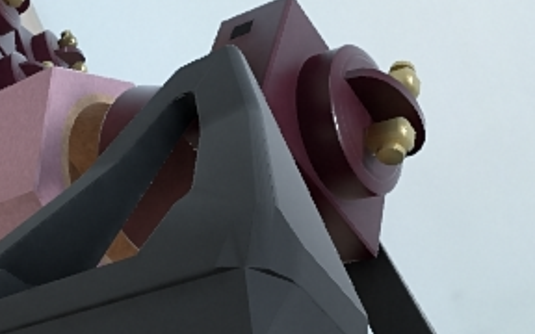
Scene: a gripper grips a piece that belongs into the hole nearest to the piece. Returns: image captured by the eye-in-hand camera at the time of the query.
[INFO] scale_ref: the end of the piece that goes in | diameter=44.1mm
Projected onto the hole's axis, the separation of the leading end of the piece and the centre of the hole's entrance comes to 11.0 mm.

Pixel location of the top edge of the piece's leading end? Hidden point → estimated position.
(136, 86)
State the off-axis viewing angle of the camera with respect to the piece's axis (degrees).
50.6 degrees
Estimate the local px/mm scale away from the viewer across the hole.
2.1
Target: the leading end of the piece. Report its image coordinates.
(162, 173)
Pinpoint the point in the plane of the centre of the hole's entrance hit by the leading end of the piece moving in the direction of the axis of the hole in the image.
(126, 186)
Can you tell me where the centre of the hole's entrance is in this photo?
(126, 187)
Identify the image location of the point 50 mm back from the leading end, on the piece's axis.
(349, 123)
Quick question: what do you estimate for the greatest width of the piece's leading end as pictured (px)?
182 px
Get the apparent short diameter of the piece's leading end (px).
116 px
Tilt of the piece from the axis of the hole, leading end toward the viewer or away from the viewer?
Away
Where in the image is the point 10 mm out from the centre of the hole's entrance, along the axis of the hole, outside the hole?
(159, 175)
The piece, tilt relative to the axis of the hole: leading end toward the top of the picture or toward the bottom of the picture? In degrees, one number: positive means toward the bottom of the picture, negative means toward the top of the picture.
-3.4
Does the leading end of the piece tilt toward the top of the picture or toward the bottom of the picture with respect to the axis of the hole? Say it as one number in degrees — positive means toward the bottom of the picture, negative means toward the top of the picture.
-3.4
